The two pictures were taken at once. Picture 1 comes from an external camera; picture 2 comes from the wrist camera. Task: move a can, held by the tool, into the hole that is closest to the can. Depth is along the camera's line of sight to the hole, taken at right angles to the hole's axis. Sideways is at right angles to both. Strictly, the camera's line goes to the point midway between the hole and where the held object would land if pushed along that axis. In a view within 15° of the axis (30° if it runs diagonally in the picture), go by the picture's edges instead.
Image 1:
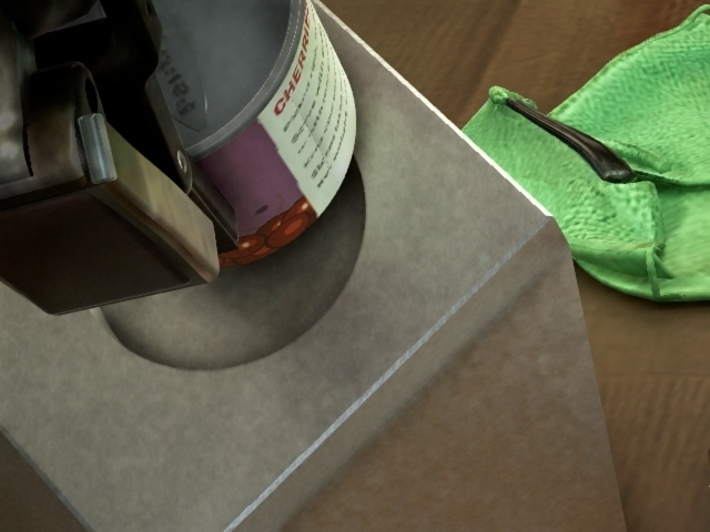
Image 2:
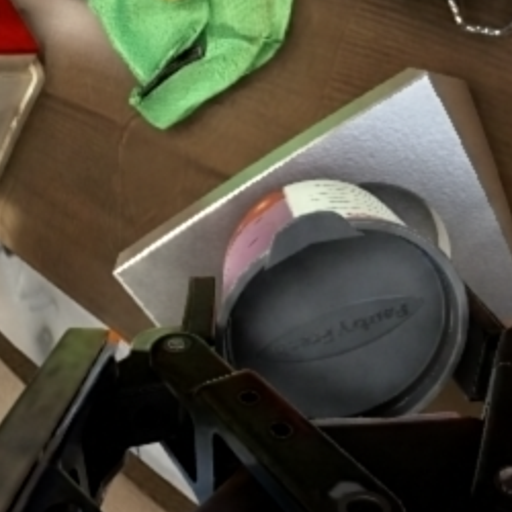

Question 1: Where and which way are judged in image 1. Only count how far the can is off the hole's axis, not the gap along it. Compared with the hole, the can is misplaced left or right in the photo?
Right

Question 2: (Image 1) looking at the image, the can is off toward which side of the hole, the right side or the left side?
the right side

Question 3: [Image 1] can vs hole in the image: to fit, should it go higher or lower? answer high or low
low
